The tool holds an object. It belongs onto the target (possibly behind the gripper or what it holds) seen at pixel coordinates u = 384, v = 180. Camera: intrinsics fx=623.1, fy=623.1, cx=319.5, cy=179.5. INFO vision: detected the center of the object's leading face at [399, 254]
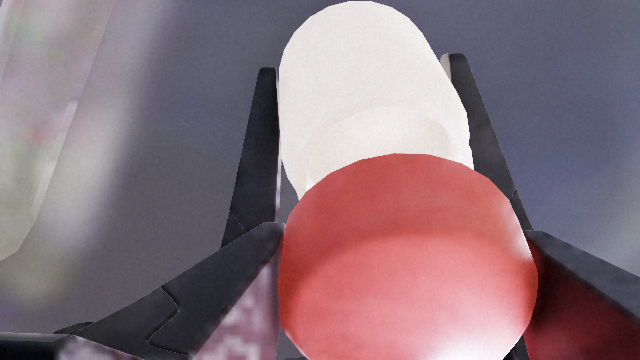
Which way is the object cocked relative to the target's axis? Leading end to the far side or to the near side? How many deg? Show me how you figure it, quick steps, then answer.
If it were straight, the object would be seen about 37° from end-on
It's seen about 41° from end-on
Its back end leans 41 - 37 = 4° to the far side, so its leading end points to the near side
Answer: 4° to the near side
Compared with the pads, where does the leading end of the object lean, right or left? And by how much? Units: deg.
1° left
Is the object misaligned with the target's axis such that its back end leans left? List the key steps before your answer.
Leading end at [399, 254]
10 mm back along its center line: [404, 294]
If it were straight, that would be at [409, 290]
The difference has a component of 5.9 px left
At about 6.17 px/mm, that's 5.9 / 6.17 = 1.0 mm
Its back end leans asin(1.0 / 10) = 6° that way, so its leading end points right
Answer: yes
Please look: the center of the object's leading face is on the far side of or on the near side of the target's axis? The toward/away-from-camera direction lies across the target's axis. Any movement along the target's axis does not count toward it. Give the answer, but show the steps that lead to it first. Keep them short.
Leading end at [399, 254], target at [384, 180]
Gap along the axis ≈ 13.8 mm
Pushed straight on, it lands at [388, 213]
Its miss has a component of 32.5 px to the far side
Scale that way ≈ 4.42 px/mm
Offset = 32.5 / 4.42 = 7.4 mm
Answer: far side
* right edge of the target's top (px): [473, 156]
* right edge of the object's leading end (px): [520, 231]
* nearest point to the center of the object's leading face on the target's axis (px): [395, 219]
